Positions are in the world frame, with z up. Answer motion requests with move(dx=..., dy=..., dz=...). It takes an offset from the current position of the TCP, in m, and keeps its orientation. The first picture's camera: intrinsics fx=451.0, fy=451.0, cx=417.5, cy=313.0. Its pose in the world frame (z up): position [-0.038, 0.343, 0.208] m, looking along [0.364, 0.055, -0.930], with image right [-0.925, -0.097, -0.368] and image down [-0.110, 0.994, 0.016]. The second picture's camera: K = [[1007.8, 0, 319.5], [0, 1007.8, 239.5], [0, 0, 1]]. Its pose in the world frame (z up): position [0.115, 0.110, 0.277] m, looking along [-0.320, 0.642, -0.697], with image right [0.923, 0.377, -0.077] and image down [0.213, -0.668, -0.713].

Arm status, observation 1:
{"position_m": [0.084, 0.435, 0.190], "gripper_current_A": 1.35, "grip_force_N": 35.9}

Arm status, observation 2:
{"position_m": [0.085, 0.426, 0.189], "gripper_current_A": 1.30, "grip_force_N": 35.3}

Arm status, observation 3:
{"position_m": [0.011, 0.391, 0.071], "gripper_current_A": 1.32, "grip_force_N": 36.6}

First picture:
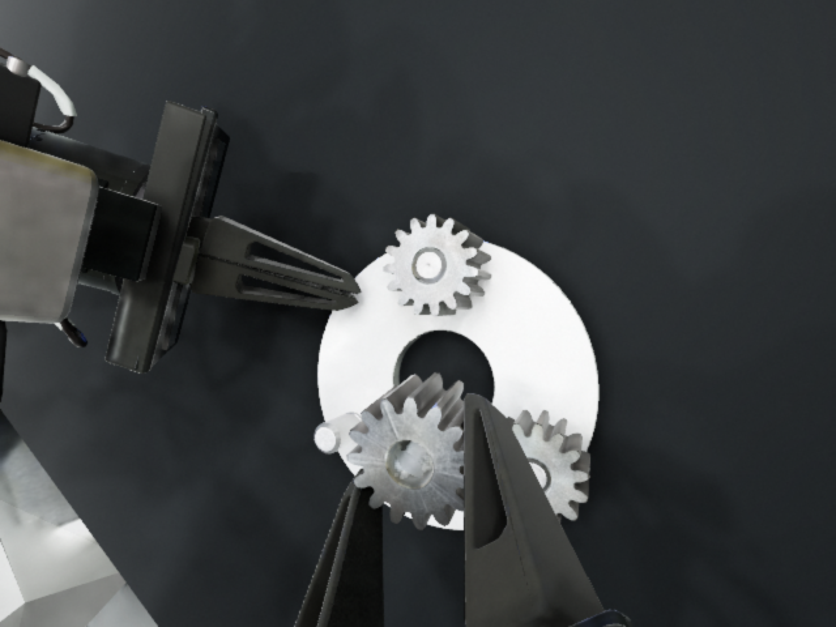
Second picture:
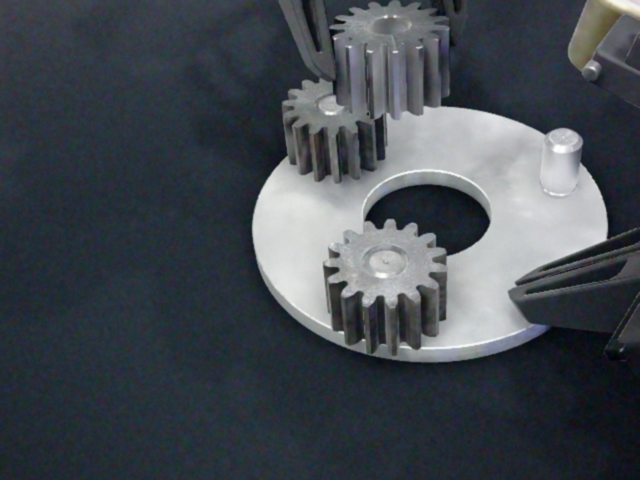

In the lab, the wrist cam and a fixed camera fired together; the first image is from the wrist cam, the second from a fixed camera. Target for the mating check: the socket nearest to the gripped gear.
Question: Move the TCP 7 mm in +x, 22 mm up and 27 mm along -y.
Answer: move(dx=0.007, dy=-0.027, dz=0.022)
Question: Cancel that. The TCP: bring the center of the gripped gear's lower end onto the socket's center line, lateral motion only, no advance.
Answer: move(dx=0.015, dy=-0.006, dz=0.000)
